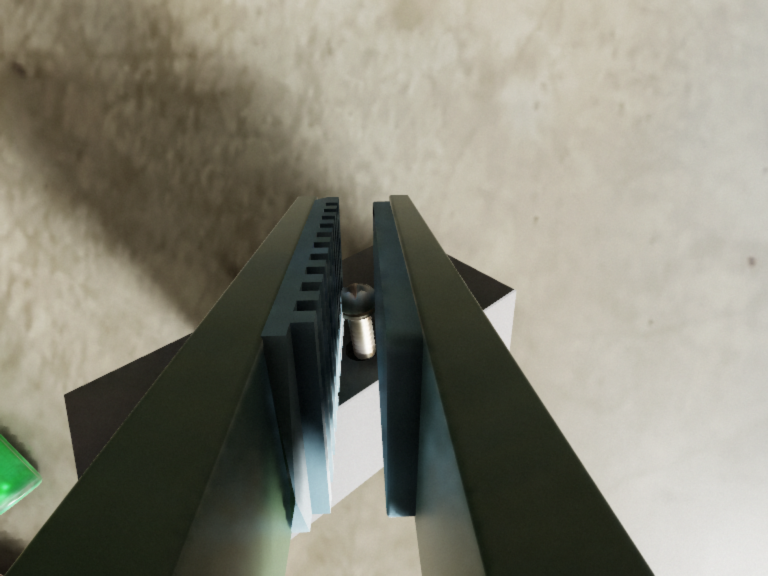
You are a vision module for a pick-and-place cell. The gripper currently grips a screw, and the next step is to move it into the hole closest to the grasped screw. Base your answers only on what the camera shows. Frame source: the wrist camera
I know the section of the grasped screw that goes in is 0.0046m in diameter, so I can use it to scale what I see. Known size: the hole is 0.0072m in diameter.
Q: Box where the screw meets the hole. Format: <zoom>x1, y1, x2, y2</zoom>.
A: <zoom>280, 260, 430, 410</zoom>
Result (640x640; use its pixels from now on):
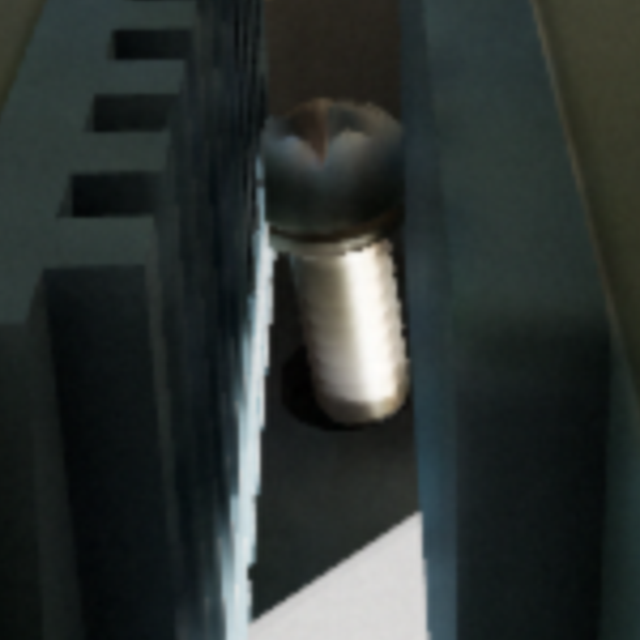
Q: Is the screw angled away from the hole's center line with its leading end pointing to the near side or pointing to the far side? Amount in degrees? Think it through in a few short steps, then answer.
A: Leading end at [363, 394]
10 mm back along its center line: [337, 237]
If it were straight, that would be at [335, 239]
The difference has a component of 1.6 px to the far side
At about 14.21 px/mm, that's 1.6 / 14.21 = 0.1 mm
Its tail end leans asin(0.1 / 10) = 1° that way, so its leading end points to the near side
Answer: Near side, 1°
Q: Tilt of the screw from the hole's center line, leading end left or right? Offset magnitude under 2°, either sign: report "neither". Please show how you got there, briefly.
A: Leading end at [363, 394]
10 mm back along its center line: [337, 237]
If it were straight, that would be at [335, 239]
The difference has a component of 2.3 px right
At about 22.11 px/mm, that's 2.3 / 22.11 = 0.1 mm
Its tail end leans asin(0.1 / 10) = 1° that way, so its leading end points left
Answer: neither
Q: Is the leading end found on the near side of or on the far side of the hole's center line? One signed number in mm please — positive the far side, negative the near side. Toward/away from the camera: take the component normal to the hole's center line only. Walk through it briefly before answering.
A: Leading end at [363, 394], hole at [350, 377]
Gap along the axis ≈ 0.6 mm
Pushed straight in, it lands at [364, 403]
Its miss has a component of 28.8 px to the near side
Scale that way ≈ 14.45 px/mm
Offset = 28.8 / 14.45 = 2.0 mm
Answer: -2.0
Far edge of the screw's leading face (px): [357, 361]
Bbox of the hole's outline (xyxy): [277, 326, 422, 431]
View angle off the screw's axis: 46°
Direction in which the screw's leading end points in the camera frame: [0.09, 0.80, 0.59]
